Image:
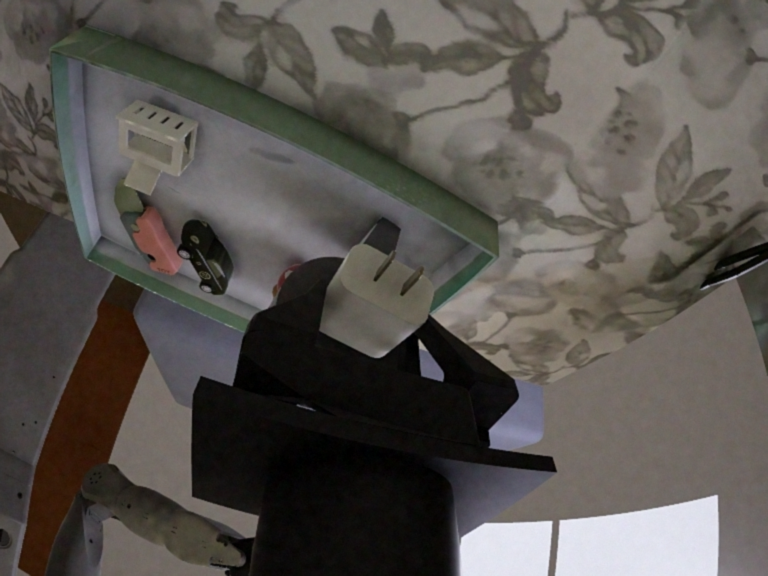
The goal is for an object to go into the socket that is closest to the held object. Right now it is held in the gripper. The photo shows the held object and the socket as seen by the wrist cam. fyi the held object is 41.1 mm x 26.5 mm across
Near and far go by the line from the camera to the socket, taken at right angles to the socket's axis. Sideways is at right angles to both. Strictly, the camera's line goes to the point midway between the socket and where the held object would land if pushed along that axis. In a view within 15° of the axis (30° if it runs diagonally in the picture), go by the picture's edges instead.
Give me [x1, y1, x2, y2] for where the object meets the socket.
[290, 210, 500, 420]
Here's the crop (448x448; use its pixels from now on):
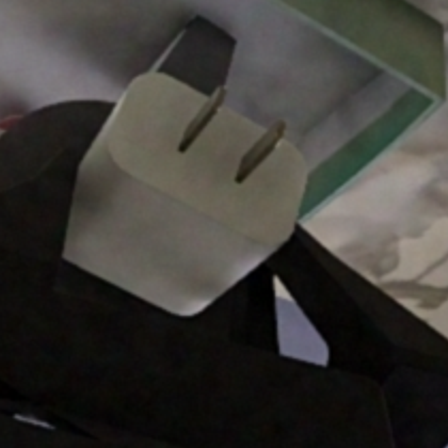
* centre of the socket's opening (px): [122, 234]
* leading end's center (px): [137, 241]
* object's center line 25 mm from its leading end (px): [178, 194]
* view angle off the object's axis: 32°
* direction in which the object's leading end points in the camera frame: [-0.41, 0.47, 0.78]
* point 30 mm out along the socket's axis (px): [180, 182]
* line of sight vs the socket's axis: 34°
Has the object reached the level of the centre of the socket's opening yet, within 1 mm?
no
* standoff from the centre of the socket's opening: 5.9 mm
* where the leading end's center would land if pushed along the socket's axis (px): [126, 250]
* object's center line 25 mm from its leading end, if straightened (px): [188, 198]
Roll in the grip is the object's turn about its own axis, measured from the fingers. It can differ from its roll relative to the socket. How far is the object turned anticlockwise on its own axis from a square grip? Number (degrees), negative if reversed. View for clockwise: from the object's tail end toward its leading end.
-9
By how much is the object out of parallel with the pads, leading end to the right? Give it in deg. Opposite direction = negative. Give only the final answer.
-3
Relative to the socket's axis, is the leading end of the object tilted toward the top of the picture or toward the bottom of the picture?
down
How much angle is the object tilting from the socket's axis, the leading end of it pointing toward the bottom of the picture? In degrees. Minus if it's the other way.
4
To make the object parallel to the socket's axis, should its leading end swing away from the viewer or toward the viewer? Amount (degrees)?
toward, 3°
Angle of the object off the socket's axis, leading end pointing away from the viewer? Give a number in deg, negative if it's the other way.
3
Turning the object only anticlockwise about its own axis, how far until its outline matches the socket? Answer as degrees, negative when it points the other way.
-2
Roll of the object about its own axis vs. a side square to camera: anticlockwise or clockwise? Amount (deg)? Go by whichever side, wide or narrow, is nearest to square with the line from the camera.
anticlockwise, 17°
